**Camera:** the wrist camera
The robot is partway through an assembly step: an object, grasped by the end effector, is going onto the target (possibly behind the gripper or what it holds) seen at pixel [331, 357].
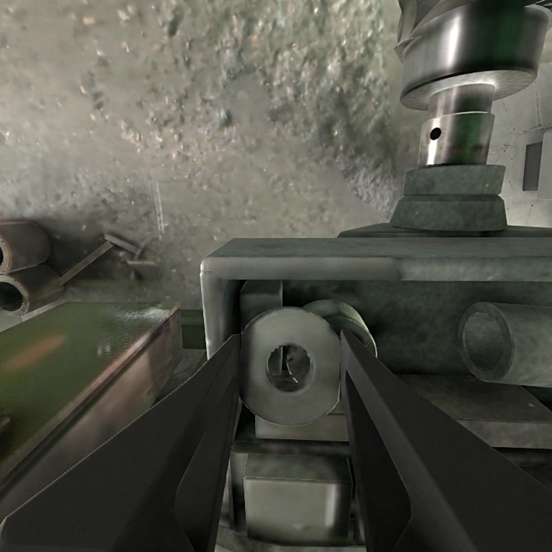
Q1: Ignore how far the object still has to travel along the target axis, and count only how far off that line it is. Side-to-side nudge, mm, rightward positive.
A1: 18.0 mm
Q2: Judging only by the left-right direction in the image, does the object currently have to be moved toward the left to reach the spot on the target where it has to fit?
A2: No
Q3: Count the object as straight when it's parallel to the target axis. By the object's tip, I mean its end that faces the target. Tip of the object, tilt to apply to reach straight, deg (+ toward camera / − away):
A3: 15°
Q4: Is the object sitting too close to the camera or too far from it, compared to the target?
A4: Too close
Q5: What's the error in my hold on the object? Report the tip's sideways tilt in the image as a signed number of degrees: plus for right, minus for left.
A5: -2°
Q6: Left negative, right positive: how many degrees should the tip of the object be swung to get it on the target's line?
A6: 2°
